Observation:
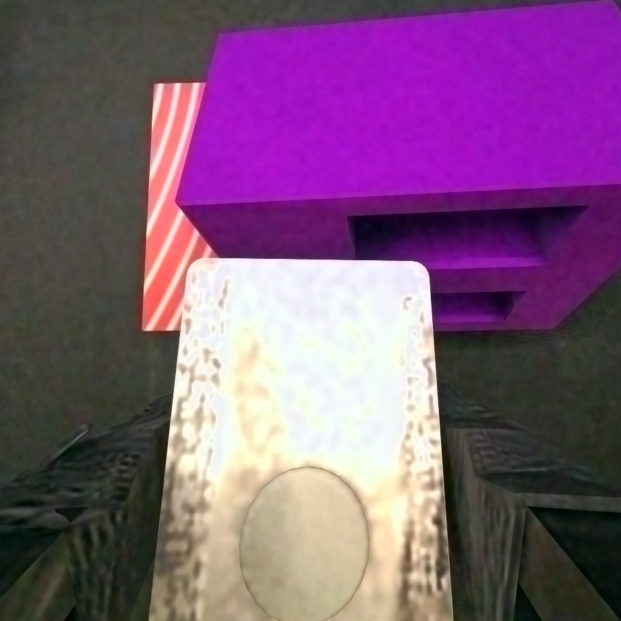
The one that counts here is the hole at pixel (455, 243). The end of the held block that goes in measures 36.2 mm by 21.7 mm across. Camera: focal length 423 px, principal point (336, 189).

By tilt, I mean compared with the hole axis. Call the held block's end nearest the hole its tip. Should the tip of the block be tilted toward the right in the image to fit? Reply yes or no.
no
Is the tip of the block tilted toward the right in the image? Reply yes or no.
yes
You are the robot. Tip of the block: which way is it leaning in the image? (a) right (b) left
a
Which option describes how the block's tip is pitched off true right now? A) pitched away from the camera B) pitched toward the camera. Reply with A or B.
B
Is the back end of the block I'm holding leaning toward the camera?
No.
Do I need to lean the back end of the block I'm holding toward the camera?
Yes.
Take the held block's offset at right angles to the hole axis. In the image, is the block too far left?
Yes
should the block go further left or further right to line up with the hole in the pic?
further right
